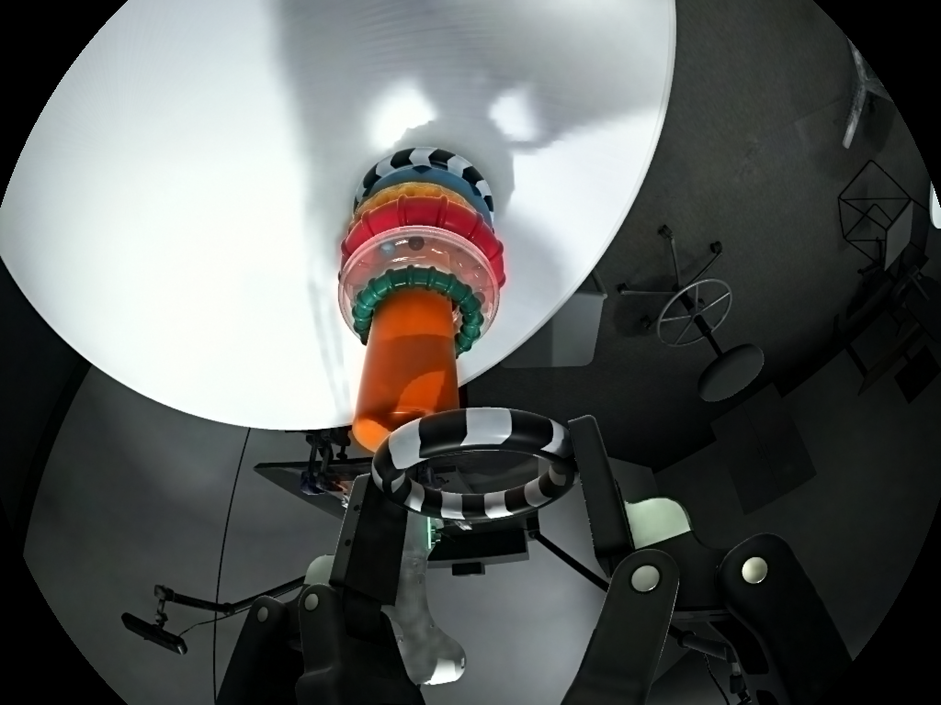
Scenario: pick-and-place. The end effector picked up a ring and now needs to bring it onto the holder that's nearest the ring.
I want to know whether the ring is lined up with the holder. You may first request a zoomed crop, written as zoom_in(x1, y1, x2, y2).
zoom_in(280, 180, 700, 600)
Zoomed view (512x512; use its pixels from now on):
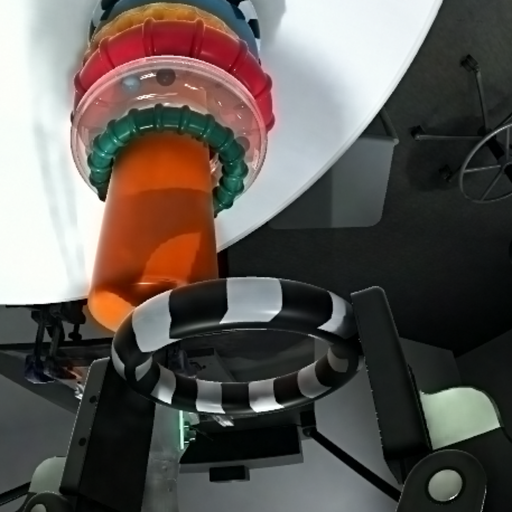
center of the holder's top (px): (153,317)
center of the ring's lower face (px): (238,343)
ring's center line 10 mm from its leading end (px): (241,380)
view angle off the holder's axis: 64°
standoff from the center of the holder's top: 16.6 mm
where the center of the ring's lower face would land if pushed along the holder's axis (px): (234,285)
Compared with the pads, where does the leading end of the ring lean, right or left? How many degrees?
0°
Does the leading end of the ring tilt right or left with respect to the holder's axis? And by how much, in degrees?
2° right
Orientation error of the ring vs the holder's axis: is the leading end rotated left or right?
right
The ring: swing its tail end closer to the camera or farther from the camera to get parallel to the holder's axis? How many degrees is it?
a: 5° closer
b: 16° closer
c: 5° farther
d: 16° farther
c
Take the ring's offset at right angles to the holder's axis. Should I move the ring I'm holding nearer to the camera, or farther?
I should move it farther.
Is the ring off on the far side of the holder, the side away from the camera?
No
